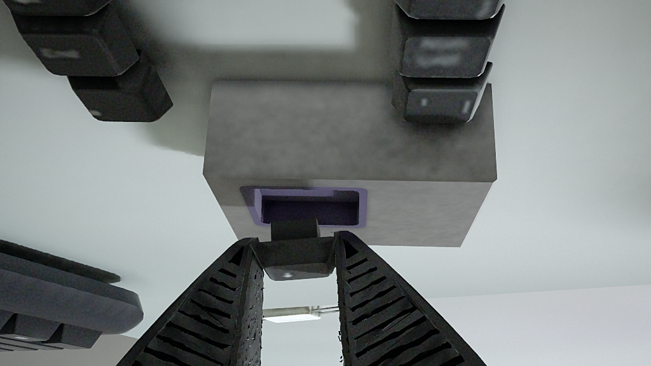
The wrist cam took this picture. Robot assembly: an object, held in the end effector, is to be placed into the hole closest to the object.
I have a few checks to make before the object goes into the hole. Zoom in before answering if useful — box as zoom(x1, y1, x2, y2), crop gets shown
zoom(210, 70, 420, 280)
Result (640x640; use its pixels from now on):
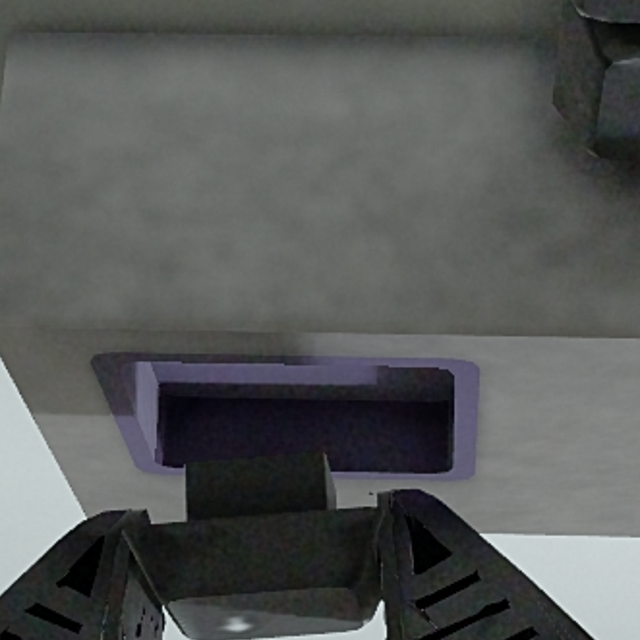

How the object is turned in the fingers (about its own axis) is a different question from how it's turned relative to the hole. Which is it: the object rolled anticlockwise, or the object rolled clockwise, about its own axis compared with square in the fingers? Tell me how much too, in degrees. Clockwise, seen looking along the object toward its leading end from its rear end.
0°

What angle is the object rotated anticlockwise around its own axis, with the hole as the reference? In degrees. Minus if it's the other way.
2

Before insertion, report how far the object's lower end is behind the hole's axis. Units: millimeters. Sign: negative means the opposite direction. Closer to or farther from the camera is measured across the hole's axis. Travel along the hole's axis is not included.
-2.9

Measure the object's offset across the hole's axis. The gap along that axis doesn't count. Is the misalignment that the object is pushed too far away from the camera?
No

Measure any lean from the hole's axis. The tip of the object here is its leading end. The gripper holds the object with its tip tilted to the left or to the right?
The tip is tilted to the left.

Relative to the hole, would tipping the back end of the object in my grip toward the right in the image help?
No
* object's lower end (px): (262, 478)
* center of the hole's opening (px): (295, 421)
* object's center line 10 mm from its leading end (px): (268, 613)
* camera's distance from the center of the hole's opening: 15.6 cm
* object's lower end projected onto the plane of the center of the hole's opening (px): (265, 406)
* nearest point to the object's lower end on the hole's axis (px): (291, 491)
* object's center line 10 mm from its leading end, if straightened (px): (254, 613)
